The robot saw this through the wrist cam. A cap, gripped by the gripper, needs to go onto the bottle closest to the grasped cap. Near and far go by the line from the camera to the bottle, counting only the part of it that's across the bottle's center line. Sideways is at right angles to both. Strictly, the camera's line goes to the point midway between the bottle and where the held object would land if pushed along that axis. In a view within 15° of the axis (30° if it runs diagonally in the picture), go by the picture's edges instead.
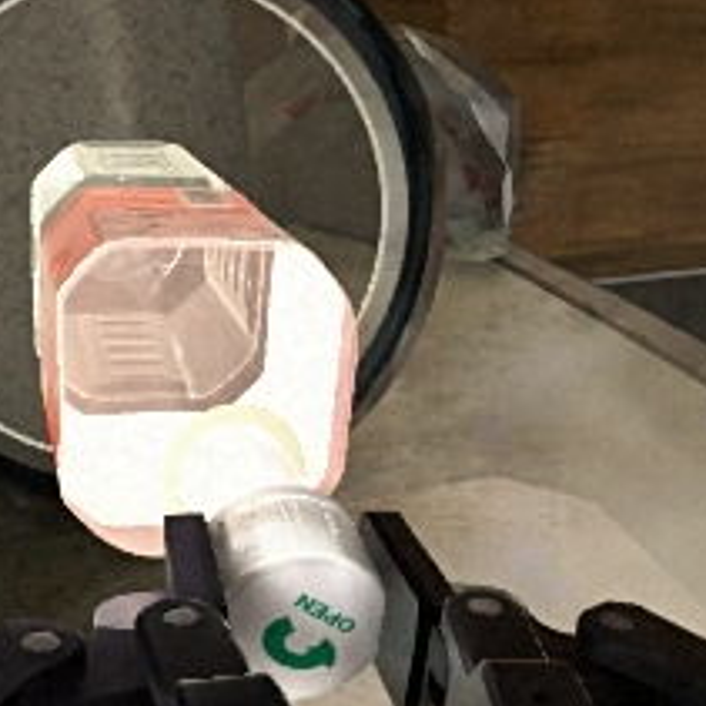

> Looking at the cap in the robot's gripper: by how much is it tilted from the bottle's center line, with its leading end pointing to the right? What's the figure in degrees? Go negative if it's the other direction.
+4
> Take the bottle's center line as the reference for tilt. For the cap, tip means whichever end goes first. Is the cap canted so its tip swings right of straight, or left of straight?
Right
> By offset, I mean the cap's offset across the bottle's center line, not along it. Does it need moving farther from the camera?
Yes.
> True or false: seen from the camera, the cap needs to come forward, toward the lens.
False
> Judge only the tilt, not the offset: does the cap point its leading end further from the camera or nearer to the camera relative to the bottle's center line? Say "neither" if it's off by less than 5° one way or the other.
neither
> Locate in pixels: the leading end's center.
[275, 559]
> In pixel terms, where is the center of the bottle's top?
[257, 520]
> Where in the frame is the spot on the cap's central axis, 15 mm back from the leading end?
[288, 604]
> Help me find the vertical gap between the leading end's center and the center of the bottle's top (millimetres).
20.2 mm
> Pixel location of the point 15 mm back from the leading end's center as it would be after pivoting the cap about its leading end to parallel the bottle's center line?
[295, 604]
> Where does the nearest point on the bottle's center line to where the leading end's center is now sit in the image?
[280, 572]
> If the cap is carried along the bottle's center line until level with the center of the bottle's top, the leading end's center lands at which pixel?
[251, 508]
